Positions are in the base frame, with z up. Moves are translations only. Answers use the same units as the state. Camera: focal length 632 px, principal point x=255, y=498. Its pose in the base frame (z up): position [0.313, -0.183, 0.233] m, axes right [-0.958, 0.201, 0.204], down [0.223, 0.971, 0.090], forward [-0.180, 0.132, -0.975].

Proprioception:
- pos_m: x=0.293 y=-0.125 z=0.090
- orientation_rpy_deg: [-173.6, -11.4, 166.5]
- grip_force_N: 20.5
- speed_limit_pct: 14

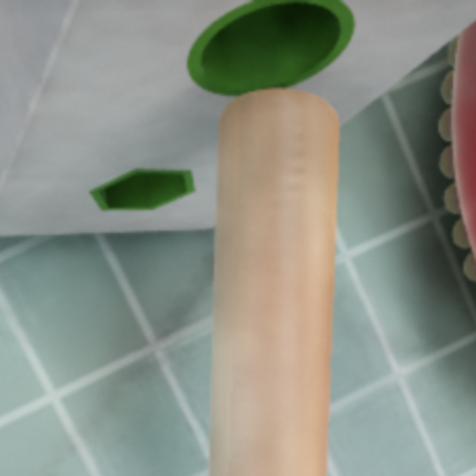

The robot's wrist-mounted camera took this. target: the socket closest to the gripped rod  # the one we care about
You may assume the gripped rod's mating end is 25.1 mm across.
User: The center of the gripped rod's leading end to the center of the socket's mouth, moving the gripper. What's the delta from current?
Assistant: x=0.002 y=-0.008 z=0.007
